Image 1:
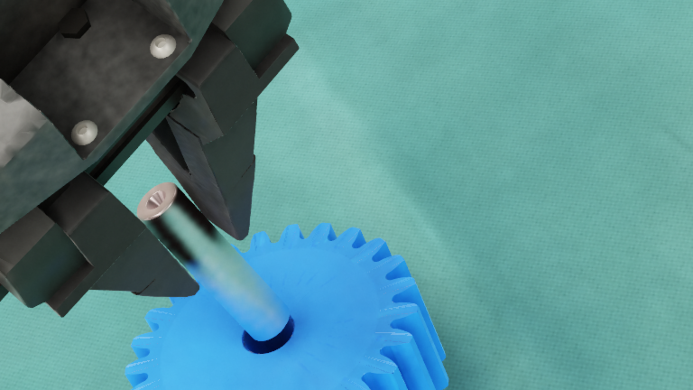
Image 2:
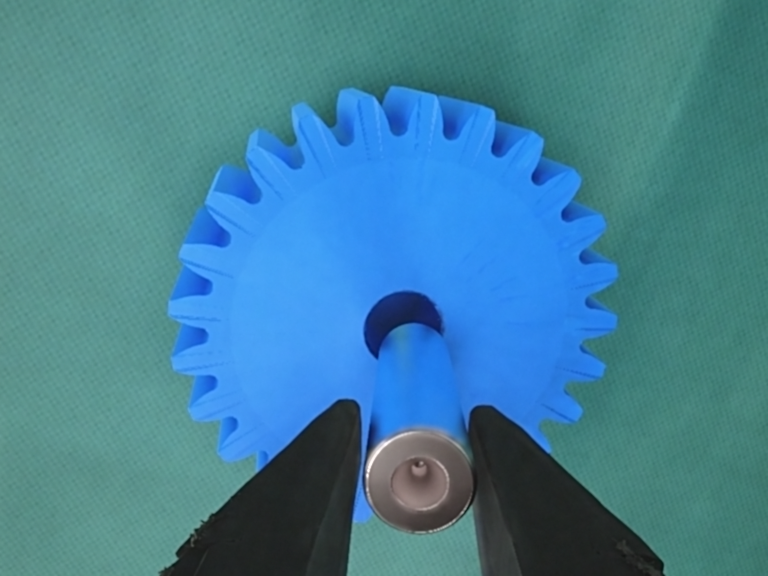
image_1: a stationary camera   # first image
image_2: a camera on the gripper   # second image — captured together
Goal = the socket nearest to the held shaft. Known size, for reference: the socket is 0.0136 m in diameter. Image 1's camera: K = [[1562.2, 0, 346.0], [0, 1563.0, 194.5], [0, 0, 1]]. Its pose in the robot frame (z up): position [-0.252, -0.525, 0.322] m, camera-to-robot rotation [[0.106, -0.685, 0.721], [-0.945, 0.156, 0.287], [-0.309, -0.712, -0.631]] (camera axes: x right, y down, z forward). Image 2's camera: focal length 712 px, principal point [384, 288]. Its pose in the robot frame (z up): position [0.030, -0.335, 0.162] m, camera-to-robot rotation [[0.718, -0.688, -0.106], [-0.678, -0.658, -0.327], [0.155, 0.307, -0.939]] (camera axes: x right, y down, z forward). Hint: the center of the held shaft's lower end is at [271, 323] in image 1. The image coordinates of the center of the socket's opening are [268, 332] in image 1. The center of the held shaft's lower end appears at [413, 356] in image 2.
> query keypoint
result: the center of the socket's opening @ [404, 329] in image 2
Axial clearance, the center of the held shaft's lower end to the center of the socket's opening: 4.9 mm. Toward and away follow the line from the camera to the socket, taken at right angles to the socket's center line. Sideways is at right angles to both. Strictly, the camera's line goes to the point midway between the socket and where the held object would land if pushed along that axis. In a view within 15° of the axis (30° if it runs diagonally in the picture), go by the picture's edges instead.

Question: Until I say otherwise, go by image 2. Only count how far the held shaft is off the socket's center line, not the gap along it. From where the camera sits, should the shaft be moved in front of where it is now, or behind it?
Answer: in front
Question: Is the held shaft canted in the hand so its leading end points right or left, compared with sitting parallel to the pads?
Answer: left
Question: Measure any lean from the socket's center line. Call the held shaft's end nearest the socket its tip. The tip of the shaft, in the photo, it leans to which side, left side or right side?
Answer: right
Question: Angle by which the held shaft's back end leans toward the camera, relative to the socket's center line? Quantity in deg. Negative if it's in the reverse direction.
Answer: 12.2
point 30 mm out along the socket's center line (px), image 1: [227, 253]
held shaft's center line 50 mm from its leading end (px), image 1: [155, 200]
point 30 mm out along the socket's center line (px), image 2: [444, 408]
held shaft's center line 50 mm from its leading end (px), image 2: [419, 483]
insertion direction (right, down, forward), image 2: [-0.16, -0.31, 0.94]
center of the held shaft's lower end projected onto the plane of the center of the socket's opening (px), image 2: [408, 345]
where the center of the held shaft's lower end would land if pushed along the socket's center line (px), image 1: [277, 335]
